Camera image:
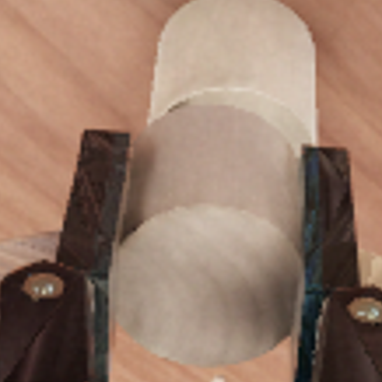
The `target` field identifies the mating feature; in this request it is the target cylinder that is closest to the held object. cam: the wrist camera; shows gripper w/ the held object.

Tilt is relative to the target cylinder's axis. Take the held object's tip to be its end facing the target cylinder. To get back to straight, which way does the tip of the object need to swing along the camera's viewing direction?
Toward the camera

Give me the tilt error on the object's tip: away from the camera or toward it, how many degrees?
Away from the camera, 10°

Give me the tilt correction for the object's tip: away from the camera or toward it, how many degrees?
Toward the camera, 10°

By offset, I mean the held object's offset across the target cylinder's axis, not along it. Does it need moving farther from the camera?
Yes.

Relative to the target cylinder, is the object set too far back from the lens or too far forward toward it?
Too far forward toward the lens, 2.6 mm.

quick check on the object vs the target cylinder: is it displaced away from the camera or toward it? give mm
toward the camera, 2.6 mm

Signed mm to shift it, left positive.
-2.9 mm
